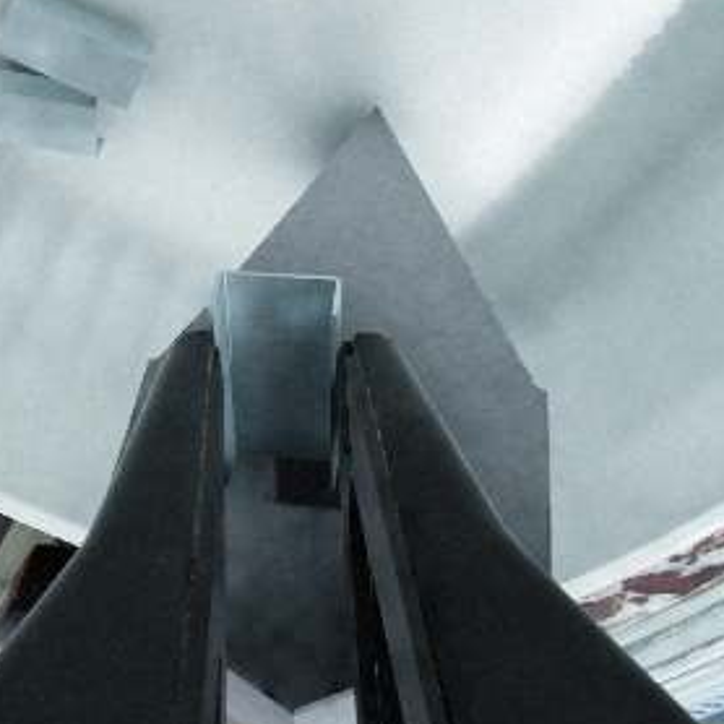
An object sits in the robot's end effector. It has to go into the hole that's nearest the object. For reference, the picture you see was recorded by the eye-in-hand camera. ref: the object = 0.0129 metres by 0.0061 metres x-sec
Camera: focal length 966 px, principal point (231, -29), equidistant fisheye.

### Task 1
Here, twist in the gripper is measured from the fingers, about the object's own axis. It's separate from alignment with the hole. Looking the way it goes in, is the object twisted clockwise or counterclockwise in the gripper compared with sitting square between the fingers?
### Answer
It's twisted clockwise in the gripper.
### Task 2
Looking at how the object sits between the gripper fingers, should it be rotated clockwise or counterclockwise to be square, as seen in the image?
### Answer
Counterclockwise
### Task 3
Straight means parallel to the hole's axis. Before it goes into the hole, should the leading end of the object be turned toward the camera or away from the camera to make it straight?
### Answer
away
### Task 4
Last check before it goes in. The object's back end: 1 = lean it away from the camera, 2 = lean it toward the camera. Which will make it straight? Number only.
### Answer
2
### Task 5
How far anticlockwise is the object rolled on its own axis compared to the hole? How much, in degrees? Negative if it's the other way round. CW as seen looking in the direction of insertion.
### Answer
1
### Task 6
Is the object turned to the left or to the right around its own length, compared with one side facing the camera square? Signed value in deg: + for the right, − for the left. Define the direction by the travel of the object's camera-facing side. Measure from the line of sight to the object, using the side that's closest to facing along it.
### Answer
-9
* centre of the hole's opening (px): (331, 477)
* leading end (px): (282, 473)
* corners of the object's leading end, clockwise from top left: (233, 450), (338, 458), (333, 496), (224, 487)
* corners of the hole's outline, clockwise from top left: (273, 441), (399, 452), (393, 513), (262, 501)
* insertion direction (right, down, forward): [0.06, 0.86, 0.51]
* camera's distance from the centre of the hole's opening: 12.3 cm
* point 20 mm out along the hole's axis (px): (334, 387)
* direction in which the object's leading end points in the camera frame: [0.05, 0.93, 0.36]
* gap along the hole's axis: 2.1 mm
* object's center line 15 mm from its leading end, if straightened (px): (278, 407)
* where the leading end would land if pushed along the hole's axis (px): (282, 481)
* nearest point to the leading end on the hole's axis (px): (332, 469)
